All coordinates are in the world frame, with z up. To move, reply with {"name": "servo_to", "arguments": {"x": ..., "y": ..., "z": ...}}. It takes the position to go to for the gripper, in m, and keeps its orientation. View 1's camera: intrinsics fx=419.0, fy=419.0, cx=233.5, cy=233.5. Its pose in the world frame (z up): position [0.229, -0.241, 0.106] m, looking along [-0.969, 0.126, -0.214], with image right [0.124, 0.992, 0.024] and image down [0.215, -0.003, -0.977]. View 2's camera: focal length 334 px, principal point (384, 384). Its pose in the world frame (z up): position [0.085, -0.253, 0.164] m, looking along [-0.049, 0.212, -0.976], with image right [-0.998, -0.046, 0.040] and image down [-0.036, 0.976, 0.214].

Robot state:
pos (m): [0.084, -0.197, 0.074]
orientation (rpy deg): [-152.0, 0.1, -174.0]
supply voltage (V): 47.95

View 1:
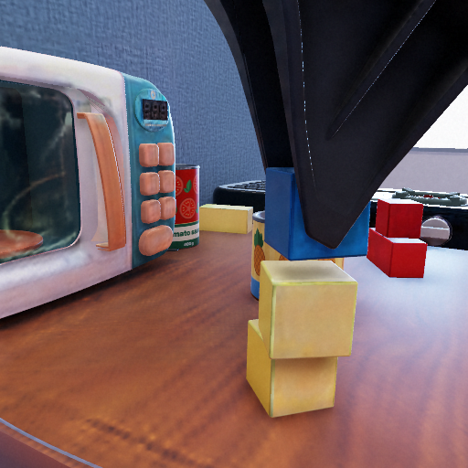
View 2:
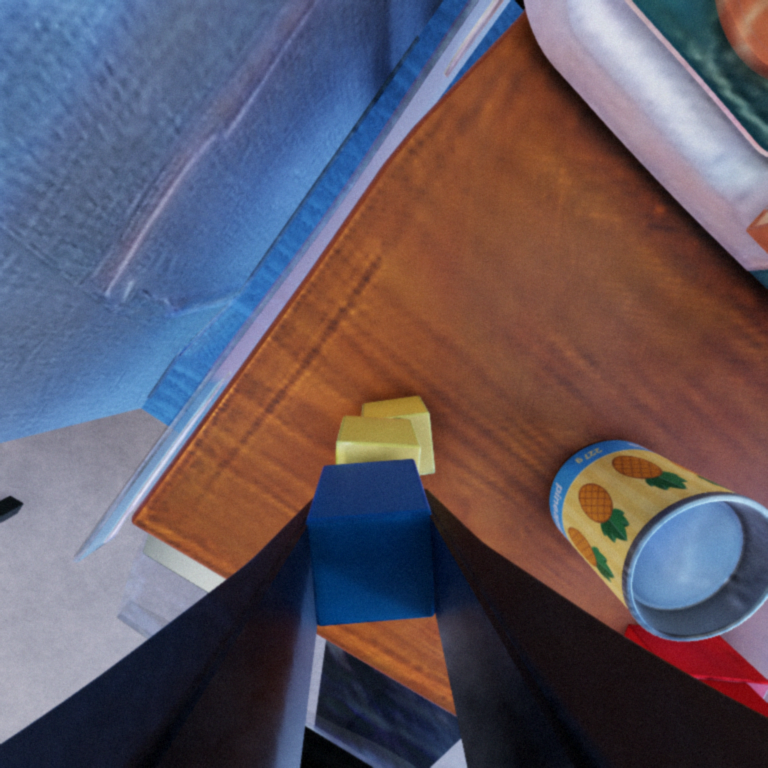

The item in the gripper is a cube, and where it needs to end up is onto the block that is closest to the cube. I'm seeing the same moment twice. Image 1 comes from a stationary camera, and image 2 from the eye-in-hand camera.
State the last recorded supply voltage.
47.95 V
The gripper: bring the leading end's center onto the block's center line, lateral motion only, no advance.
{"name": "servo_to", "arguments": {"x": 0.082, "y": -0.199, "z": 0.074}}
